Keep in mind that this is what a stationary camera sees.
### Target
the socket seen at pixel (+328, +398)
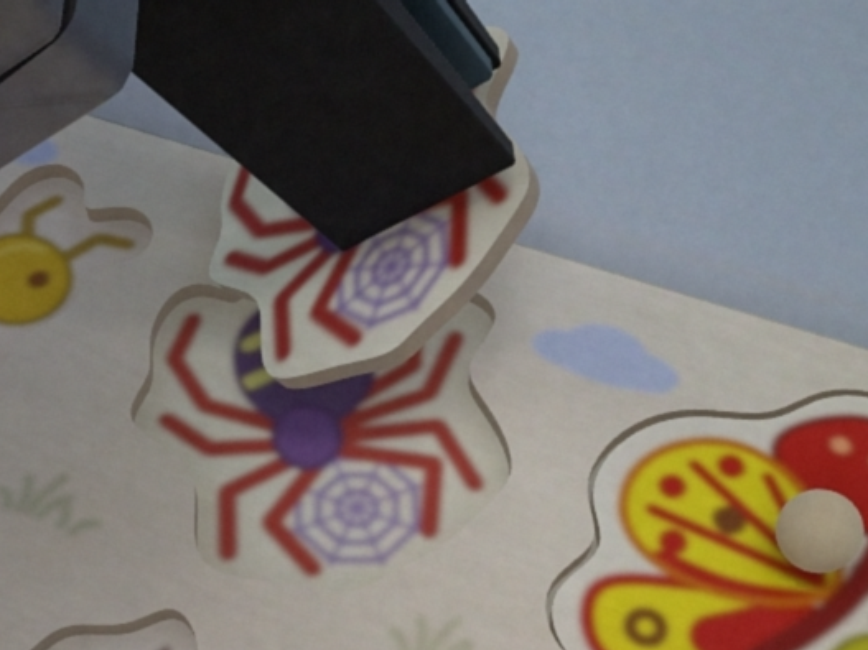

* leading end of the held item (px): [372, 201]
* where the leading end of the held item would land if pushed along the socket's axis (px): [373, 275]

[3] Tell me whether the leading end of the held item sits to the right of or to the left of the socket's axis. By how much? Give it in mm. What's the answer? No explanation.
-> right, 8.1 mm

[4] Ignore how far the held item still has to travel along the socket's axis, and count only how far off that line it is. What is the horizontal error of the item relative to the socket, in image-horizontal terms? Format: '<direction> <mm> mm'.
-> right 8.1 mm

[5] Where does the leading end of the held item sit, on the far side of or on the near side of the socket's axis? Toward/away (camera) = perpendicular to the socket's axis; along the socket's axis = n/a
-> far side

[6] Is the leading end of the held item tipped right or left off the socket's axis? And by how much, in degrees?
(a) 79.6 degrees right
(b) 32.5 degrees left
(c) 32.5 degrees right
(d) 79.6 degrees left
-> c
